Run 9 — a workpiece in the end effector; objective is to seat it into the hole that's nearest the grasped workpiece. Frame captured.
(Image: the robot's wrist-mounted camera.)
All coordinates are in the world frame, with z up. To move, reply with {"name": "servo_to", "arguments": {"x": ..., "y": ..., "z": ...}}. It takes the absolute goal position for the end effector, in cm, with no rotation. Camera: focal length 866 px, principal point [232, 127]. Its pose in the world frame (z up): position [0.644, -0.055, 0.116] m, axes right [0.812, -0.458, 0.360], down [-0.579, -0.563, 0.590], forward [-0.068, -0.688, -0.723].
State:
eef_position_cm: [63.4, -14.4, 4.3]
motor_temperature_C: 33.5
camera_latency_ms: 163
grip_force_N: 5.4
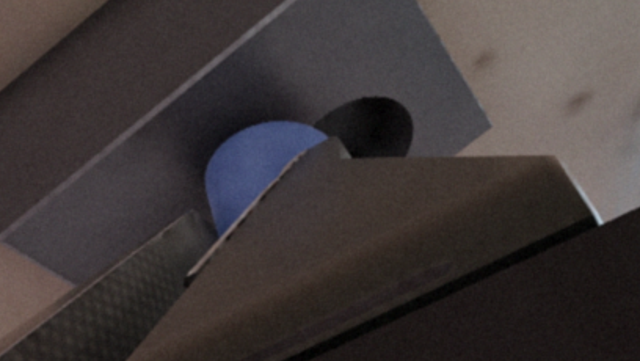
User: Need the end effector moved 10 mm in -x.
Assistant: {"name": "servo_to", "arguments": {"x": 62.4, "y": -14.4, "z": 4.3}}
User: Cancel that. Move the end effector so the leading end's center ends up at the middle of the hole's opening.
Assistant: {"name": "servo_to", "arguments": {"x": 64.5, "y": -15.5, "z": 3.8}}
